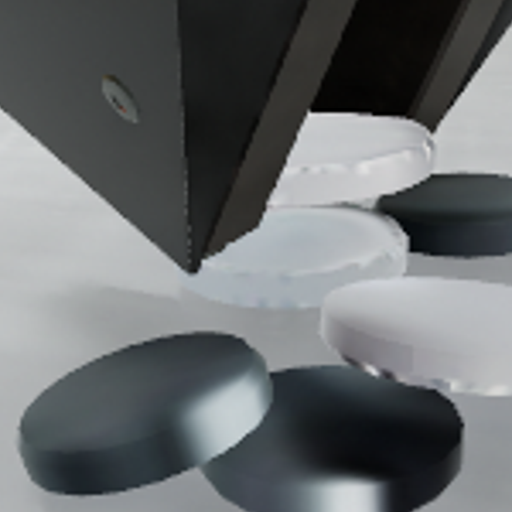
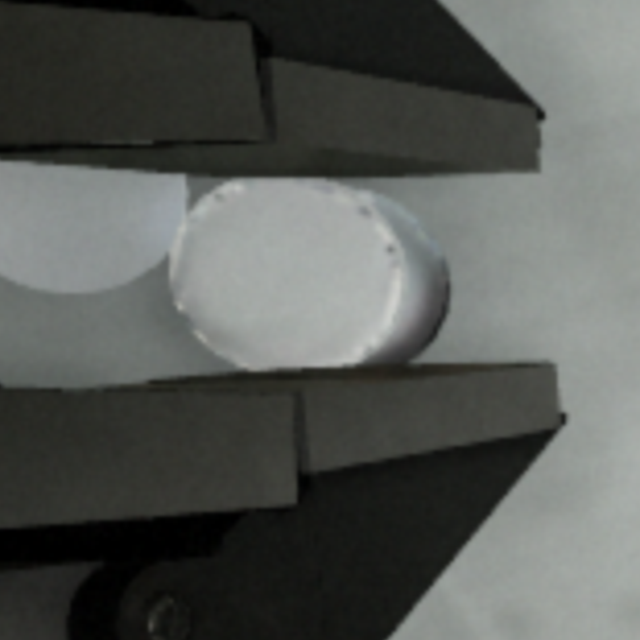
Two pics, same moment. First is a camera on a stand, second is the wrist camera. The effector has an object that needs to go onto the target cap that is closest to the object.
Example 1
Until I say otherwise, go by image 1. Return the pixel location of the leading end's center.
(311, 171)
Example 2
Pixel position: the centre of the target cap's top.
(289, 232)
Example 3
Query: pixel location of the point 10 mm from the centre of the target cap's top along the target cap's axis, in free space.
(285, 114)
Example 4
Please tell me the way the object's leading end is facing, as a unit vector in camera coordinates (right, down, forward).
[0.09, 0.96, 0.27]
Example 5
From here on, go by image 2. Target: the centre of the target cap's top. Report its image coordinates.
(341, 284)
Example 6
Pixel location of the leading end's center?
(293, 275)
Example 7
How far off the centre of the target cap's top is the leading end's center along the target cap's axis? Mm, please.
6.1 mm
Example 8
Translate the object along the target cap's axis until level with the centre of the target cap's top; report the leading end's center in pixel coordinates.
(301, 273)
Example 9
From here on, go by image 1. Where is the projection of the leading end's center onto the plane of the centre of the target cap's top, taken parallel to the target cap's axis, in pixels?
(313, 244)
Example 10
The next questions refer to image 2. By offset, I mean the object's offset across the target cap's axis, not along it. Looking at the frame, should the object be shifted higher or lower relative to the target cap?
Lower
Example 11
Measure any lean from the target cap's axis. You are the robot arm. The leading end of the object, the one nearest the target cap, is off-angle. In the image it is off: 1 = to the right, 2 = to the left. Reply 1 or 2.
2
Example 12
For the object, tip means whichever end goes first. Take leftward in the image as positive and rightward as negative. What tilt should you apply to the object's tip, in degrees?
-3°
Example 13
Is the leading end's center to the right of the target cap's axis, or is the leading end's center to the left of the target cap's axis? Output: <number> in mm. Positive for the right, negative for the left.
-3.4
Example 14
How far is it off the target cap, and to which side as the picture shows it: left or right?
3.4 mm to the left
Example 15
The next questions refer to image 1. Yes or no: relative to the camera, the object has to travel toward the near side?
No
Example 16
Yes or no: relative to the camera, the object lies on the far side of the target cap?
No
